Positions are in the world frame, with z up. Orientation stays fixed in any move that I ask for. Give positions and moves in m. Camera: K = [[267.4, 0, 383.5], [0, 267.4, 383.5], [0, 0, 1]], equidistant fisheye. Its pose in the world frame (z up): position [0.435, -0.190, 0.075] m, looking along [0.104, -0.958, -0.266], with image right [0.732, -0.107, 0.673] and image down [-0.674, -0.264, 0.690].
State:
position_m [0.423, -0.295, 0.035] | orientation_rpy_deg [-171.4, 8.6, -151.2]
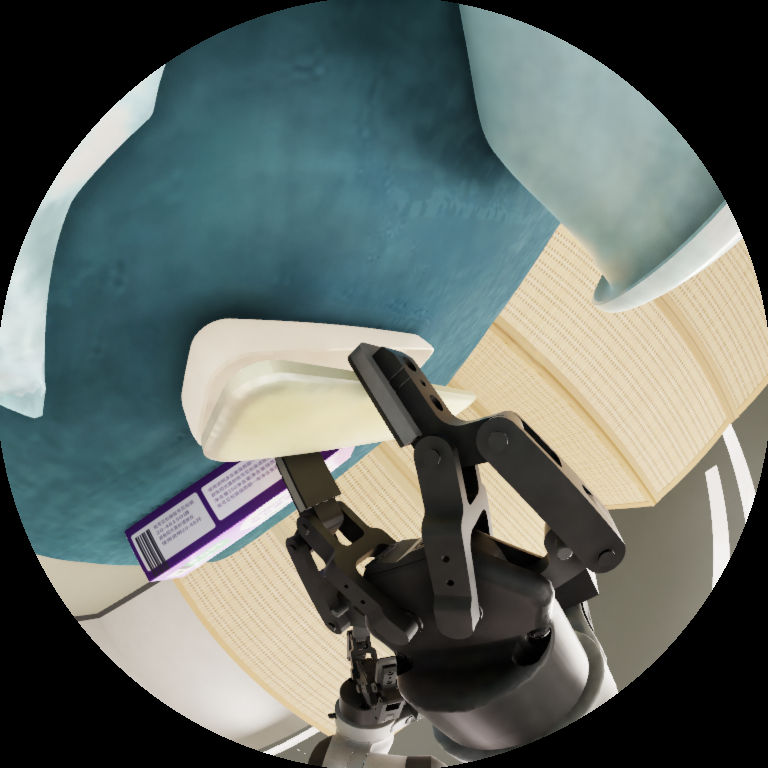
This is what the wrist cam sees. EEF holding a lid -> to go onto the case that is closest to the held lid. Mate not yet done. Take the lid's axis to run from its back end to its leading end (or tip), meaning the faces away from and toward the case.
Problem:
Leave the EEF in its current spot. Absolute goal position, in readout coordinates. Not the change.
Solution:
[0.423, -0.295, 0.035]
